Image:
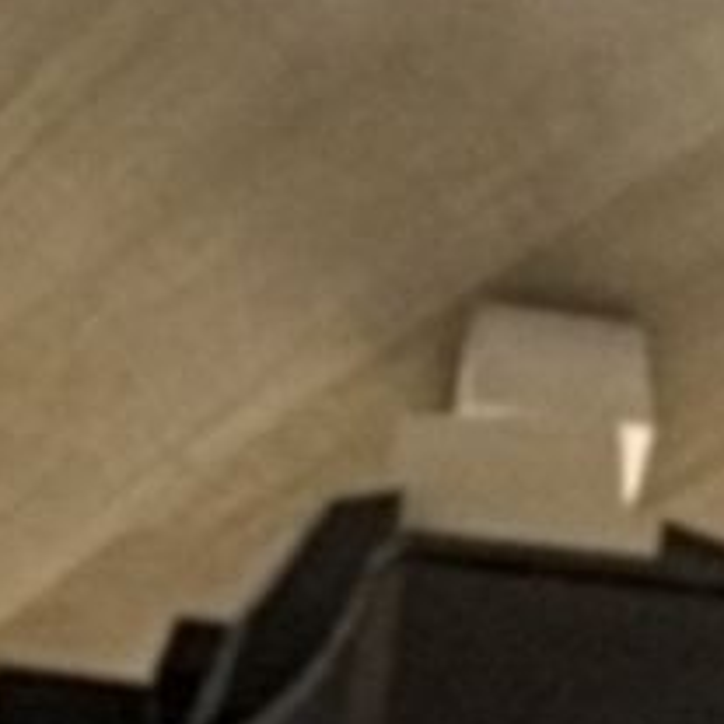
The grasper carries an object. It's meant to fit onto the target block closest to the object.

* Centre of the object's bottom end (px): [514, 496]
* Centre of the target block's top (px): [544, 485]
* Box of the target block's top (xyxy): [442, 401, 654, 561]
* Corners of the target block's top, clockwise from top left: [466, 401], [654, 428], [614, 561], [442, 539]
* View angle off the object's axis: 40.5 deg
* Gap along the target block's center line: 21.9 mm
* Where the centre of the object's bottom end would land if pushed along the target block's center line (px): [516, 397]
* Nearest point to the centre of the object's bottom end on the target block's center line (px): [544, 587]
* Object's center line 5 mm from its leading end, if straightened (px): [513, 522]
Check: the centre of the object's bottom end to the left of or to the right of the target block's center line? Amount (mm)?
Left, 4.3 mm
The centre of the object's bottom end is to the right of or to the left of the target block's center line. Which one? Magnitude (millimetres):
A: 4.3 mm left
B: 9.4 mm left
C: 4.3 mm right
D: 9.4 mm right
A
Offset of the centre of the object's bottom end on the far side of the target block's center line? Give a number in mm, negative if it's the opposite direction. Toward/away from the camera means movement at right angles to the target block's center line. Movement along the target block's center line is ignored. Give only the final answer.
-16.9
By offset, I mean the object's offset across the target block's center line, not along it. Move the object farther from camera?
Yes
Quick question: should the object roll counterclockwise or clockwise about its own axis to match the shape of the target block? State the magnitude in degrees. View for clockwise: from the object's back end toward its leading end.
Clockwise, 11.7 deg
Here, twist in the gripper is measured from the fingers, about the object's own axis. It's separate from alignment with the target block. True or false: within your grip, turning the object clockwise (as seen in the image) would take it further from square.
False
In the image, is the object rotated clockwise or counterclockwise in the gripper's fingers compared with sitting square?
counterclockwise
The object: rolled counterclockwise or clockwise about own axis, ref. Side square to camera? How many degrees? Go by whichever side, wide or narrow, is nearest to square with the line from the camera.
Counterclockwise, 4.2 deg
